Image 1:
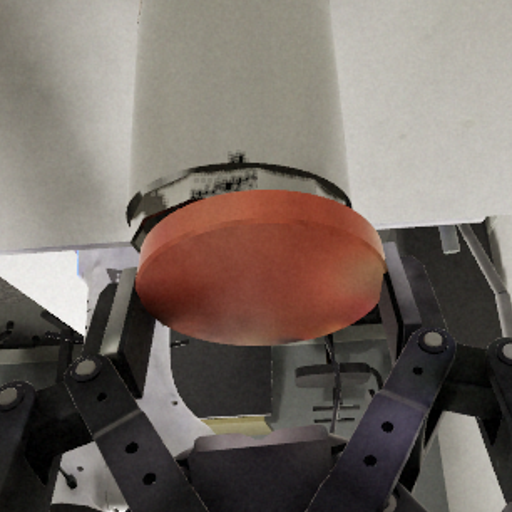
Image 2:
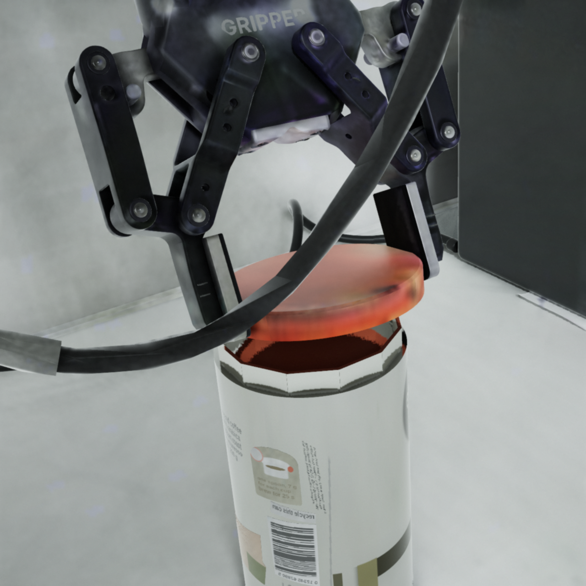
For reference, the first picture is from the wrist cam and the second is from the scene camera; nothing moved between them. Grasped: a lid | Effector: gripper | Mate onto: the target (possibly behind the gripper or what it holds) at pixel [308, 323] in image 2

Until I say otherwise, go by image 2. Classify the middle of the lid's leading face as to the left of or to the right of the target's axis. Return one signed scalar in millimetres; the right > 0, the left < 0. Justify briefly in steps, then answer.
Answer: Leading end at (321, 301), target at (308, 323)
Gap along the axis ≈ 7.2 mm
Pushed straight on, it lands at (323, 318)
Its miss has a component of 15.3 px to the right
Scale that way ≈ 2.68 px/mm
Offset = 15.3 / 2.68 = 5.7 mm
=> 5.7
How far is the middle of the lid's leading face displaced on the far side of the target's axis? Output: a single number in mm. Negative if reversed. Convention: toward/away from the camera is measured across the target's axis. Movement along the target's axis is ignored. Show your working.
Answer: Image 2: leading end at (321, 301), target at (308, 323)
Image 1: leading end at (262, 266), target at (242, 246)
Let g be the gap along the axis, d the offset away from image 2's camera, and s the offset to the right in image 2
s ≈ 5.7 mm
In image 2 it looks 7.6 mm out along the axis: 0.87 g + 0.49 d = 7.6
In image 1 it looks 6.5 mm out along the axis: 0.92 g - 0.37 d + 0.16 s = 6.5
Solving: g = 7.2 mm, d = 2.8 mm
=> 2.8
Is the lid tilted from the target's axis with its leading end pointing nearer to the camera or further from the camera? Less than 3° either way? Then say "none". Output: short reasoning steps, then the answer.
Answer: If it were straight, the lid would be seen about 62° from end-on
It's seen about 71° from end-on
Its back end leans 71 - 62 = 9° further from the camera, so its leading end points nearer to the camera
=> nearer
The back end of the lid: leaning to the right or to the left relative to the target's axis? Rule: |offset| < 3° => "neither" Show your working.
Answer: Leading end at (321, 301)
10 mm back along its center line: (317, 275)
If it were straight, that would be at (320, 277)
The difference has a component of 2.1 px to the left
At about 2.73 px/mm, that's 2.1 / 2.73 = 0.8 mm
Its back end leans asin(0.8 / 10) = 5° that way, so its leading end points to the right
=> left
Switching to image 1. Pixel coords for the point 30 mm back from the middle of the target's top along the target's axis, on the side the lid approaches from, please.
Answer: (244, 337)
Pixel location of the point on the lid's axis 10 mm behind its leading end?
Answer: (263, 293)
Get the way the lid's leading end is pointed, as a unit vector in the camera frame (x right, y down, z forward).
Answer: [-0.06, -0.83, 0.55]
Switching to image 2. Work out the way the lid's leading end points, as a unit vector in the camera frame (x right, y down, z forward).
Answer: [0.16, 0.94, 0.31]
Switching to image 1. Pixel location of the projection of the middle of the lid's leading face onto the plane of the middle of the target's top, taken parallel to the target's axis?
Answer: (262, 245)
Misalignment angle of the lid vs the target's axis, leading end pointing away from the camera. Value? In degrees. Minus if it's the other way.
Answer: 10
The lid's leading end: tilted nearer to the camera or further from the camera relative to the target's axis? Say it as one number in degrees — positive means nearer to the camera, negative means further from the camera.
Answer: -10
